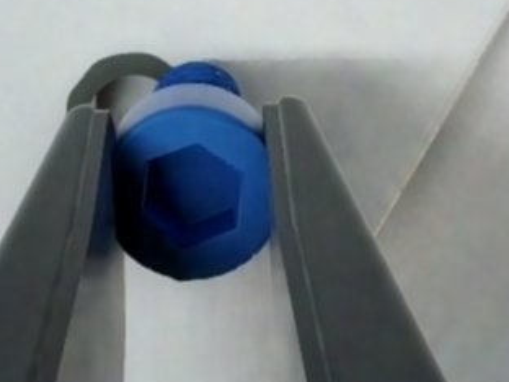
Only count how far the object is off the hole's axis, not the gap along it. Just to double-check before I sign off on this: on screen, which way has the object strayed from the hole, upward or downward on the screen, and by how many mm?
Upward, 1.9 mm

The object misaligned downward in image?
No

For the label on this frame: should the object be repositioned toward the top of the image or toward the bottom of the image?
Bottom

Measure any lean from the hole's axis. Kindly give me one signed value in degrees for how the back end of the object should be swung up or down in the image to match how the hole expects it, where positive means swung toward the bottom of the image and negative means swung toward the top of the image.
-2°

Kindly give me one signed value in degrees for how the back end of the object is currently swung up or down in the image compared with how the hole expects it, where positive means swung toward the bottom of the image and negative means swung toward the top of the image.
+2°

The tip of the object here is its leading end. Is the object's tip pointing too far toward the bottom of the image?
No

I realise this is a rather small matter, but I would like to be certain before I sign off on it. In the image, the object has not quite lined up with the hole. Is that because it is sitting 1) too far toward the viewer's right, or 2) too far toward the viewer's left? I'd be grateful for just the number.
1

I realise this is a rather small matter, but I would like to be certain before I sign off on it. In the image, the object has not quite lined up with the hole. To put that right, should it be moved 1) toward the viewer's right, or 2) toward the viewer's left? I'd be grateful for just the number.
2
